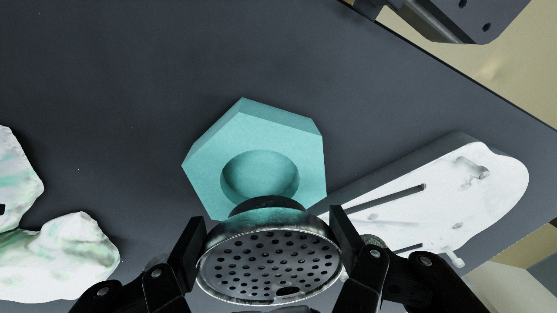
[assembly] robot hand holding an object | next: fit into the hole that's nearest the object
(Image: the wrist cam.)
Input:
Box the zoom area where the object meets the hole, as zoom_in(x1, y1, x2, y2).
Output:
zoom_in(180, 100, 380, 300)
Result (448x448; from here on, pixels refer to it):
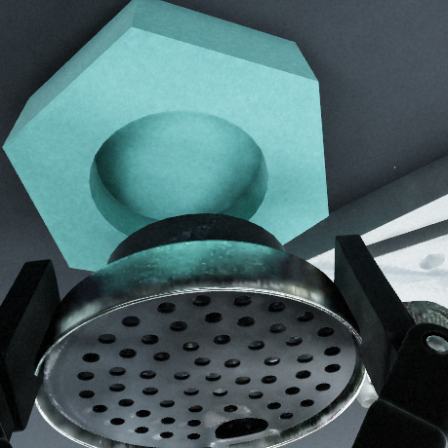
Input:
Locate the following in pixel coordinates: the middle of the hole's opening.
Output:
(180, 185)
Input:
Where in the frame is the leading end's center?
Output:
(198, 278)
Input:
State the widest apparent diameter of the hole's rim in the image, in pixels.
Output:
179 px
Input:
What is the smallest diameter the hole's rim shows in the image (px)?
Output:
136 px
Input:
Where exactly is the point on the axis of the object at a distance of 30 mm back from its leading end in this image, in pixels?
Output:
(203, 366)
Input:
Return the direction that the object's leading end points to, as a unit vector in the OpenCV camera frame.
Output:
[-0.09, -0.56, 0.83]
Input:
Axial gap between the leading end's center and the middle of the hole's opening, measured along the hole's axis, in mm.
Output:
31.7 mm
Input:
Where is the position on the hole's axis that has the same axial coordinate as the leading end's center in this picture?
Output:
(181, 249)
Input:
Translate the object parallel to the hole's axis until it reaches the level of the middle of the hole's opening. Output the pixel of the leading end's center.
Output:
(194, 213)
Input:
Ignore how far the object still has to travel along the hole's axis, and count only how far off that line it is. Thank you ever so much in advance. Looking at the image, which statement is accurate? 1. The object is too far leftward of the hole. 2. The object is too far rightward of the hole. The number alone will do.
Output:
2
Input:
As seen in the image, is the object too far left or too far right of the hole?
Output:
Too far right
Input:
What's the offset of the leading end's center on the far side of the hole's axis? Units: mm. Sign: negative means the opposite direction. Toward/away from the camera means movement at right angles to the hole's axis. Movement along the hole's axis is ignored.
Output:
+14.4
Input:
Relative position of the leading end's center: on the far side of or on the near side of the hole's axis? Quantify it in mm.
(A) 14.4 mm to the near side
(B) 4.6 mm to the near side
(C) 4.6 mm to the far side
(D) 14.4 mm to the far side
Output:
D
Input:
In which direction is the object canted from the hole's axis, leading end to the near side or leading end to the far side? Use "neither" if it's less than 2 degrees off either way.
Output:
neither
